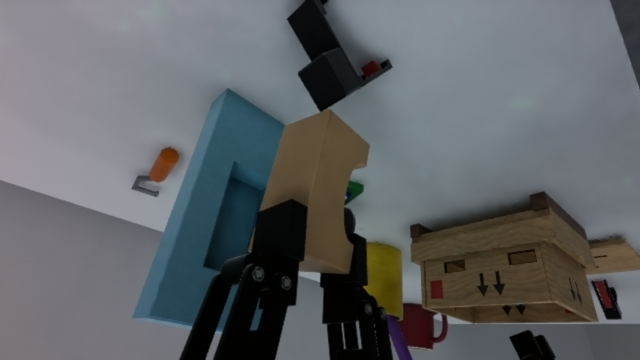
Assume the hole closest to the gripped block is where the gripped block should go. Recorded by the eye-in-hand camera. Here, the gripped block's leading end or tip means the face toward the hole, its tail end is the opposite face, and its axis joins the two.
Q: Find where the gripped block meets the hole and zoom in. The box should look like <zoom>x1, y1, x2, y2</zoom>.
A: <zoom>150, 110, 400, 360</zoom>
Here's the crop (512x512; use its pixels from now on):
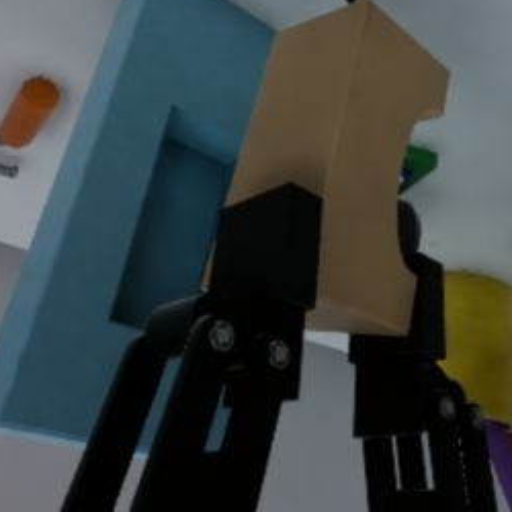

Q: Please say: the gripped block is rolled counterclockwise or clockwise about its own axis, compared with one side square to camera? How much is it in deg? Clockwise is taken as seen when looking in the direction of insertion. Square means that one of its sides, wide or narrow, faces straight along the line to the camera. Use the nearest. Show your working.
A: Across its leading end, its midline runs from (254, 311) to (318, 66)
Square to the camera, that would run from (310, 312) to (267, 47)
So it's rolled about 31° clockwise
Final answer: 31° clockwise

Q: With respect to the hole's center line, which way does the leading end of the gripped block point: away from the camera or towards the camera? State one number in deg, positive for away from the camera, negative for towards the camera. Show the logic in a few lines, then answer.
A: If it were straight, the gripped block would be seen about 42° from end-on
It's seen about 43° from end-on
Its tail end leans 43 - 42 = 1° away from the camera, so its leading end points towards the camera
Final answer: -1

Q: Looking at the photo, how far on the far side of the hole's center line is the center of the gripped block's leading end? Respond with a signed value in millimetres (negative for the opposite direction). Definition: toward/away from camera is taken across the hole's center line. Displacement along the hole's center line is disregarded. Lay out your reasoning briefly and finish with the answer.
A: Leading end at (288, 178), hole at (193, 223)
Gap along the axis ≈ 43.0 mm
Pushed straight in, it lands at (186, 221)
Its miss has a component of 5.1 px towards the camera
Scale that way ≈ 3.28 px/mm
Offset = 5.1 / 3.28 = 1.6 mm
Final answer: -1.6
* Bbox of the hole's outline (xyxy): [107, 103, 259, 352]
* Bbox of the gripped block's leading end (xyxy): [197, 33, 357, 330]
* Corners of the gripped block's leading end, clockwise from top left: (274, 33), (357, 95), (304, 330), (197, 289)
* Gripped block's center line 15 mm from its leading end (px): (338, 170)
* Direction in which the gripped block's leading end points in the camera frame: [-0.73, 0.15, 0.67]
